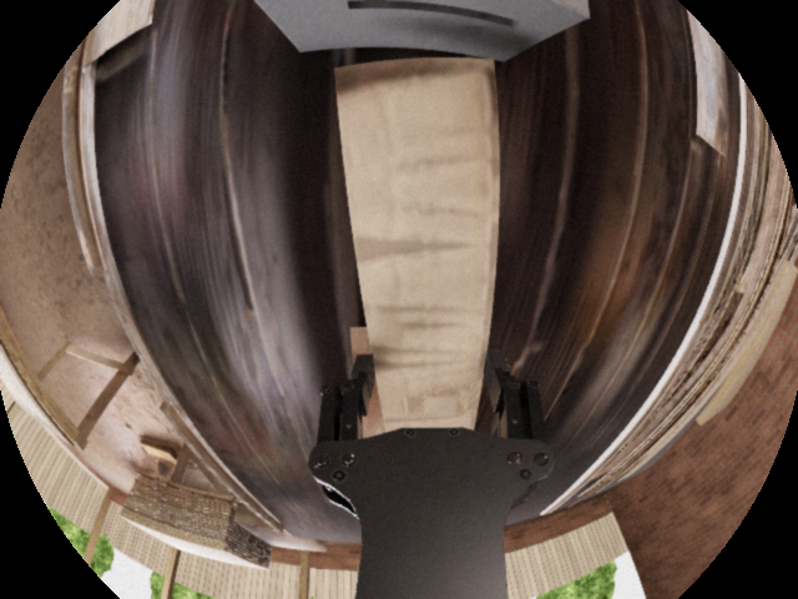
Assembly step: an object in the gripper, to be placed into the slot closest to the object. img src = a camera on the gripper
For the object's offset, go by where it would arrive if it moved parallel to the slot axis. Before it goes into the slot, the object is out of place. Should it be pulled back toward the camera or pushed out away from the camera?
Pulled back
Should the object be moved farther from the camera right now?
No
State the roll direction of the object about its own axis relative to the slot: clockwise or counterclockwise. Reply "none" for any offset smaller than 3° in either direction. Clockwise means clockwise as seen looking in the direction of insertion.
Counterclockwise
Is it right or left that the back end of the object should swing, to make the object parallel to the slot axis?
Left
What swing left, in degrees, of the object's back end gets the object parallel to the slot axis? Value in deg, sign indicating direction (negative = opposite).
6
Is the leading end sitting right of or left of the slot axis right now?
Left
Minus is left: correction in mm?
9 mm
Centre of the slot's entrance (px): (436, 8)
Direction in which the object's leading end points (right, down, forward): [-0.08, -0.87, -0.48]
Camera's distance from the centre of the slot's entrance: 13.3 cm
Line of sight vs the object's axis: 70°
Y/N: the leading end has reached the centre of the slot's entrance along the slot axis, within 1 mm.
No
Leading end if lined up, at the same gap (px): (435, 57)
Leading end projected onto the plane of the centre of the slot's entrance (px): (415, 10)
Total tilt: 6°
